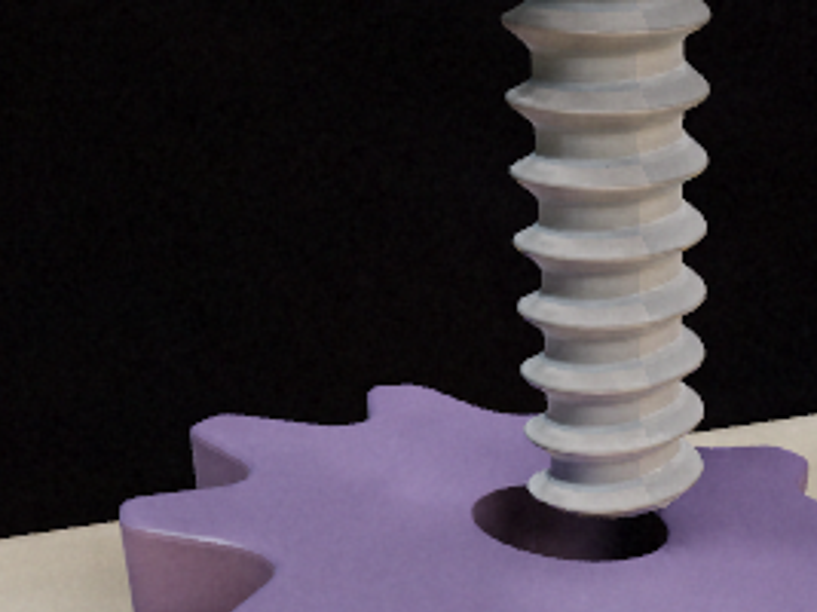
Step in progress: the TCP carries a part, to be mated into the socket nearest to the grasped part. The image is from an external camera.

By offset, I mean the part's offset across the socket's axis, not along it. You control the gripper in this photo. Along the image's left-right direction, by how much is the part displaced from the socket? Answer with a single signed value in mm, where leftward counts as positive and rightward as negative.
-2.4 mm
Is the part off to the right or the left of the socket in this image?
The right
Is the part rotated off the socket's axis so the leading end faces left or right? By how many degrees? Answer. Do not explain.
Right, 4 deg
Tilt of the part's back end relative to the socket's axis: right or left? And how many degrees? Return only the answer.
Left, 4 deg
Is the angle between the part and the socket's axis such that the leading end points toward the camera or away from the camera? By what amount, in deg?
Toward, 1 deg
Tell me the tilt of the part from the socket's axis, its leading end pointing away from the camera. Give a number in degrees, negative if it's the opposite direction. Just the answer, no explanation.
-1
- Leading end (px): (609, 496)
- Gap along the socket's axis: 2.0 mm
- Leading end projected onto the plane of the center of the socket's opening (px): (607, 523)
